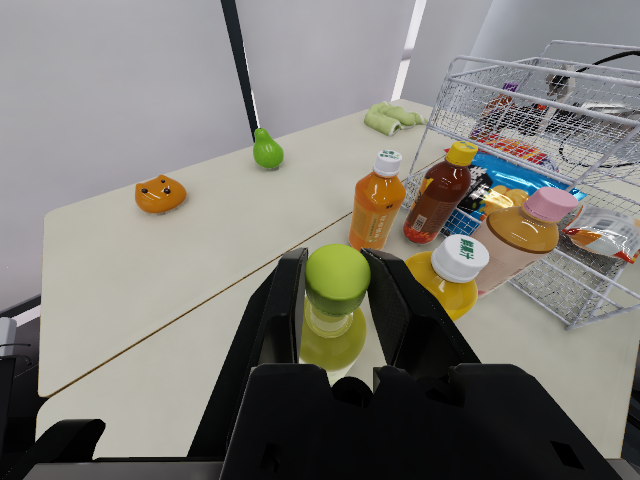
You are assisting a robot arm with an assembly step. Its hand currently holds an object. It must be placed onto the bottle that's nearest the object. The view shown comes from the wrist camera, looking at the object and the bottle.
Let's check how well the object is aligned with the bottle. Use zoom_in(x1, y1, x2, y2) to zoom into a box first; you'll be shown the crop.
zoom_in(280, 240, 400, 360)
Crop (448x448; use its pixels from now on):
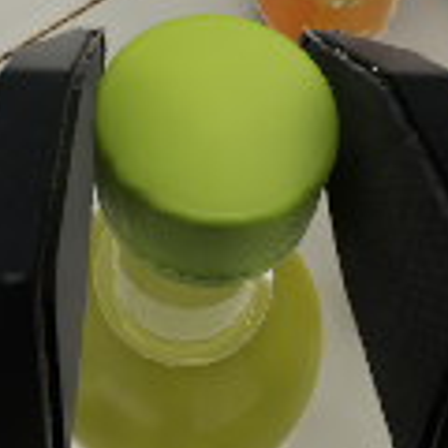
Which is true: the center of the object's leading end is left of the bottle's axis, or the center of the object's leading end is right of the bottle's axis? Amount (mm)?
Right, 1.6 mm
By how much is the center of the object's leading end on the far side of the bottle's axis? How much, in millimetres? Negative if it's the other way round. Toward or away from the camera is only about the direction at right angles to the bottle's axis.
-1.8
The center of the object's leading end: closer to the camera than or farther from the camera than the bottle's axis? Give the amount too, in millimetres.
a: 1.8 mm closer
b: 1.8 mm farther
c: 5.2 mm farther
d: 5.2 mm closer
a
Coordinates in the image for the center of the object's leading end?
(205, 177)
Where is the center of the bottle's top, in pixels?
(187, 231)
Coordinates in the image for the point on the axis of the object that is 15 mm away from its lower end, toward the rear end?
(213, 119)
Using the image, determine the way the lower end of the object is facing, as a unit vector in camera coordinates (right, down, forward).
[-0.01, 0.64, 0.77]
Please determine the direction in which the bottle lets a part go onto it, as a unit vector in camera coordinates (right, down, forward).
[0.00, 0.64, 0.76]
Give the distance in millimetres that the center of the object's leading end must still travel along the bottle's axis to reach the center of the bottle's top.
22.4 mm
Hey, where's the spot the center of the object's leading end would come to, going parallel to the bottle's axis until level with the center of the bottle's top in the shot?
(196, 243)
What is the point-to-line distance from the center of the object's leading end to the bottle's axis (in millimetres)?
2.5 mm
